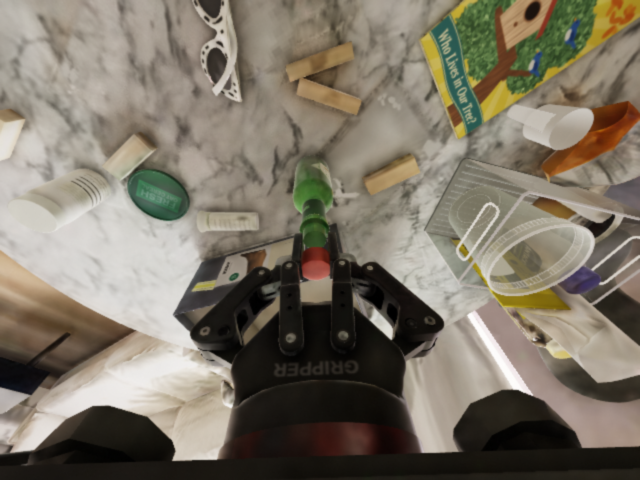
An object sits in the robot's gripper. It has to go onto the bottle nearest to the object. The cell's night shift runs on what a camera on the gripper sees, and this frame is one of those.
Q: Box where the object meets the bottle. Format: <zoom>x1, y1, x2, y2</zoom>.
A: <zoom>270, 200, 370, 300</zoom>
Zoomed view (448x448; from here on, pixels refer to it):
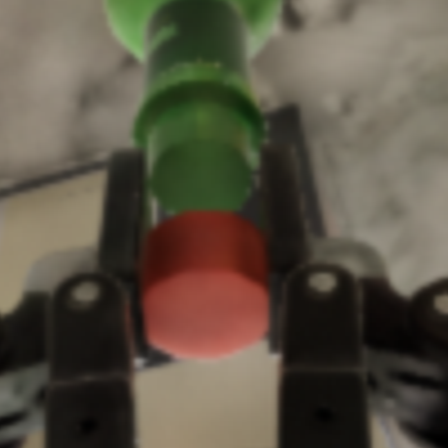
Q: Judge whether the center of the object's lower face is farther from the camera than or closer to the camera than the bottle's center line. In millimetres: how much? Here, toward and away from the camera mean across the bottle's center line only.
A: 0.6 mm farther
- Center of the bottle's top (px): [201, 182]
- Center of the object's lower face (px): [204, 257]
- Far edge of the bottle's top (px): [202, 222]
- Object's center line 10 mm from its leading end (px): [206, 297]
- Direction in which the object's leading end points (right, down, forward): [-0.04, -0.64, 0.77]
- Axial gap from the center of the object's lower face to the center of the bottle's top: 21.8 mm
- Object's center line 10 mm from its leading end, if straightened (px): [206, 295]
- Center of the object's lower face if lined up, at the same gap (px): [203, 254]
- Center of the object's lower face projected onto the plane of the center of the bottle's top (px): [202, 184]
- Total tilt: 3°
